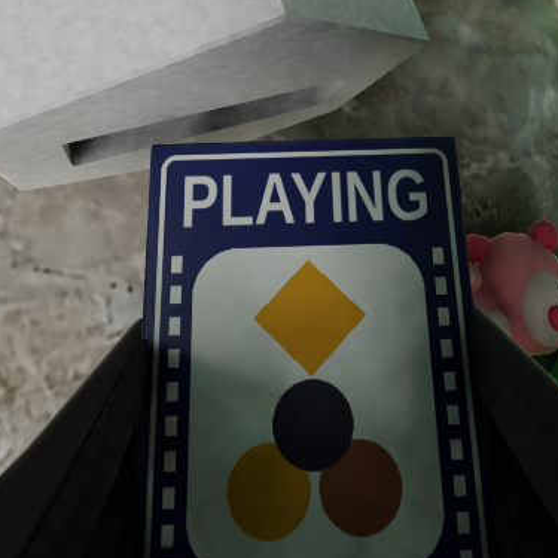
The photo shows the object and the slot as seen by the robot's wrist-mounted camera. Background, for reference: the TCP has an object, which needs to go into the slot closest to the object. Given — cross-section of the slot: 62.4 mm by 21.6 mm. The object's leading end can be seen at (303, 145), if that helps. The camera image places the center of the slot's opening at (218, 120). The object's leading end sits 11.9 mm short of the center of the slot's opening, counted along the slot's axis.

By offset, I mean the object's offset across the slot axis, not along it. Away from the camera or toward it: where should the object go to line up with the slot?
Away from it
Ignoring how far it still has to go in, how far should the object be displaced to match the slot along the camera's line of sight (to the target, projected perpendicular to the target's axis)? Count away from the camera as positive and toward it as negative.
+3.8 mm
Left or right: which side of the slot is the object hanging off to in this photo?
right
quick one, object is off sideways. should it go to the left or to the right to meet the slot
to the left
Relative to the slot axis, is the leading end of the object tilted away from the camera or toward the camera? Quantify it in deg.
0°
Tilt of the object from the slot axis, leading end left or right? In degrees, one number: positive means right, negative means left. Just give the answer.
17
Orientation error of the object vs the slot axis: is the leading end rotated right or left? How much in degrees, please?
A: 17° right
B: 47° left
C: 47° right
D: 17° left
A
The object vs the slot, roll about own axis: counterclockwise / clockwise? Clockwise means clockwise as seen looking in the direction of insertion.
Counterclockwise
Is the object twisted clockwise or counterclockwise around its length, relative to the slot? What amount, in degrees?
20° counterclockwise
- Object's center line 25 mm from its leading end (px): (307, 267)
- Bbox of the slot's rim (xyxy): [61, 76, 354, 166]
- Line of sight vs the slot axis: 78°
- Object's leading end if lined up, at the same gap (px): (233, 170)
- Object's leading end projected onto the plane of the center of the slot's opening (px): (286, 95)
